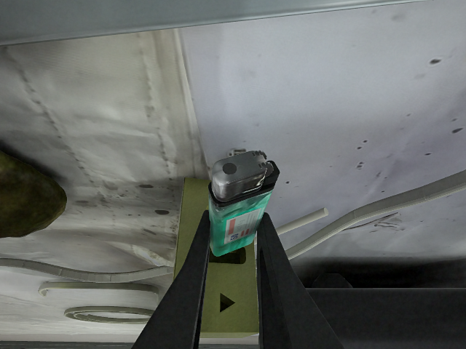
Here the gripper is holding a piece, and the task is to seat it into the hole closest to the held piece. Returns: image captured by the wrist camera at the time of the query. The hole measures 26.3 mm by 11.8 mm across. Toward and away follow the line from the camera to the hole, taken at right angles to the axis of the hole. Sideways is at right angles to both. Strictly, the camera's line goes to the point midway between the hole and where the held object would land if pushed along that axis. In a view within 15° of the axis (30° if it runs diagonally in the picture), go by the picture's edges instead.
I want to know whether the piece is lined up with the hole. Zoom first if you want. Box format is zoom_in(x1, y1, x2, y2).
zoom_in(150, 140, 310, 300)
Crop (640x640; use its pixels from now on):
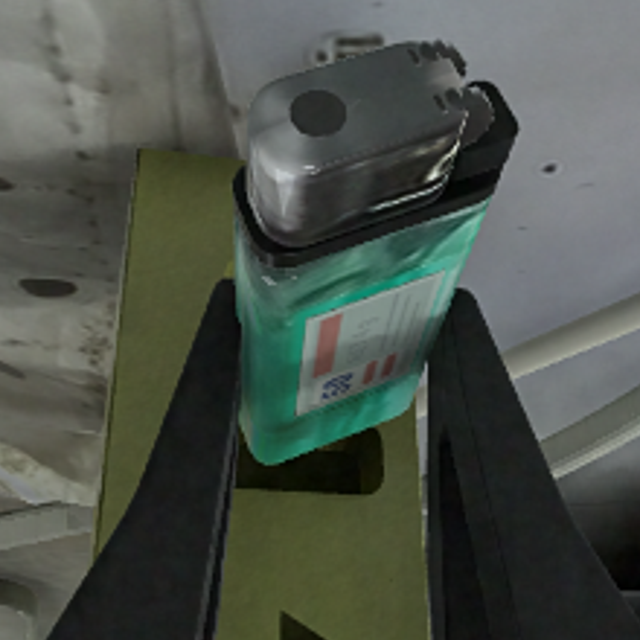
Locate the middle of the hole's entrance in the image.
(301,453)
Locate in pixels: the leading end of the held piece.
(325,407)
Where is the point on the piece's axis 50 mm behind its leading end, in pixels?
(354,251)
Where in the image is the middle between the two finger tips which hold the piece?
(341,303)
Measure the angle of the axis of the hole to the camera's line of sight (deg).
22°
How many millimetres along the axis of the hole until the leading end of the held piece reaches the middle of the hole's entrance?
15 mm
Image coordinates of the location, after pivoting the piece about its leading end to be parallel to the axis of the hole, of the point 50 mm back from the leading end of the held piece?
(427,241)
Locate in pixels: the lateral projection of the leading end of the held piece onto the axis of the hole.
(322,419)
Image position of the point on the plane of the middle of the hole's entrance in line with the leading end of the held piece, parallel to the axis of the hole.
(304,442)
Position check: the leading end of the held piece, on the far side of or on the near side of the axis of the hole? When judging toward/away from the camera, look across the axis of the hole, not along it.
far side
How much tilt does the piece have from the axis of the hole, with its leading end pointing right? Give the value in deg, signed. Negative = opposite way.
+7
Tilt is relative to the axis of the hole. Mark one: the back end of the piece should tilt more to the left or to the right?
right
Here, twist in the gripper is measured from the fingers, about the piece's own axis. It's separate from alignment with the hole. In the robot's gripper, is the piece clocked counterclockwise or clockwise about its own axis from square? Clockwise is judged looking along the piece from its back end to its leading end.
counterclockwise
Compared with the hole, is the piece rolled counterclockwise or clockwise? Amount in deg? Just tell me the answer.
counterclockwise, 22°
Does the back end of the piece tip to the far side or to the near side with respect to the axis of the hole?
near side
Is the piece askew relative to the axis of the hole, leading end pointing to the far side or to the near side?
far side
